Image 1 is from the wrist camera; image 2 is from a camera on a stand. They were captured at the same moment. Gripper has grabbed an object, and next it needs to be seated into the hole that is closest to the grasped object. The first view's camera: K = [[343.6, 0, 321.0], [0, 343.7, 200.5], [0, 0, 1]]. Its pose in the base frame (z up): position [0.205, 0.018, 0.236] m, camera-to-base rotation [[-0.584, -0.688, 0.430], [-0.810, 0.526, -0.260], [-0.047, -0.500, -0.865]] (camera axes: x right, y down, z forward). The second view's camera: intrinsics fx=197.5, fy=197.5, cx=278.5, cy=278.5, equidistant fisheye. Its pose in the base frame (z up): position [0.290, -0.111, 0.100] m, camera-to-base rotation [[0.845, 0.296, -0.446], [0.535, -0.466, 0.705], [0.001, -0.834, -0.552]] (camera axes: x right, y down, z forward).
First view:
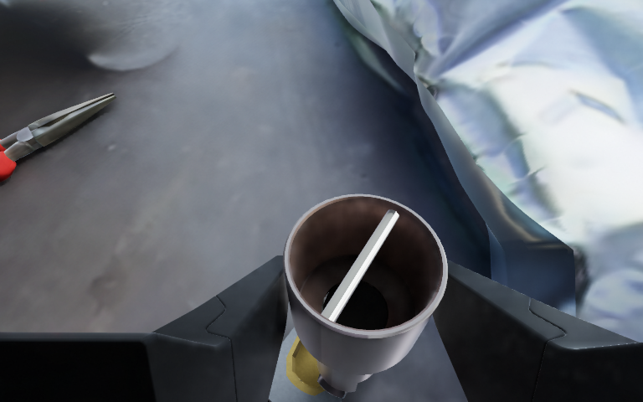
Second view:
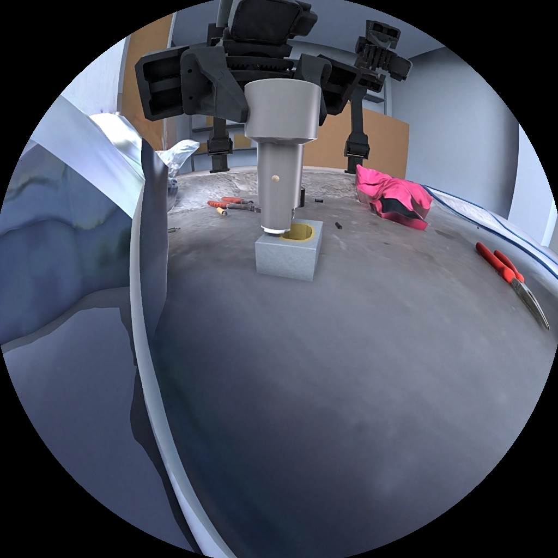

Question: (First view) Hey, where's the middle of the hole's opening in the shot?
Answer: (321, 348)
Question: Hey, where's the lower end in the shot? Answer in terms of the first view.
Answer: (346, 359)
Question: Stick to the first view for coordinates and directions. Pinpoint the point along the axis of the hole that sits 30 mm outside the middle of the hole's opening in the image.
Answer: (318, 339)
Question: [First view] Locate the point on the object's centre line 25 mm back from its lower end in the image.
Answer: (349, 341)
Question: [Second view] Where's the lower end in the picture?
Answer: (278, 223)
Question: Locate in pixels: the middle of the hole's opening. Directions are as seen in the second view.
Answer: (296, 230)
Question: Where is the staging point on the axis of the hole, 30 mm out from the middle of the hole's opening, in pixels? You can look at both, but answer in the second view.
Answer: (297, 190)
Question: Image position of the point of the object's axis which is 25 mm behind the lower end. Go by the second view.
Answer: (279, 190)
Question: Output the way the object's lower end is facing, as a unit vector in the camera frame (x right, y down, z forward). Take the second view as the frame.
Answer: [-0.03, 0.72, 0.69]
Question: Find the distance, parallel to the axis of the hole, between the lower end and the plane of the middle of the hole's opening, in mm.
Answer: 5.3 mm
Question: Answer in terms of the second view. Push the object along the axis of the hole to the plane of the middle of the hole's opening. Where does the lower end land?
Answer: (278, 230)
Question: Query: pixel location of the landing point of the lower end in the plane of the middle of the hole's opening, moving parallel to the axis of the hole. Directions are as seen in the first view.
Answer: (346, 360)
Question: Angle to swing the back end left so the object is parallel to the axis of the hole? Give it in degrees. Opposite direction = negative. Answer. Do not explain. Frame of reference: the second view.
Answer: 2
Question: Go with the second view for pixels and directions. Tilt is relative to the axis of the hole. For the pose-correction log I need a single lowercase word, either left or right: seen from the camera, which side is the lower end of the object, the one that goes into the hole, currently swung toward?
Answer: left
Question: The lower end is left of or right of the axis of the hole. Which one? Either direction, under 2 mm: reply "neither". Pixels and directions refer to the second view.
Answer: left
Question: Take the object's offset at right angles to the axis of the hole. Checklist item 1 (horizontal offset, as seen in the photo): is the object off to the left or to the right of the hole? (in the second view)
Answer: Left
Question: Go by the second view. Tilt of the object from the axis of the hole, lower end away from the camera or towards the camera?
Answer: away
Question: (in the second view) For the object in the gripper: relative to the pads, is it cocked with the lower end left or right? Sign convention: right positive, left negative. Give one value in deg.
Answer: 0
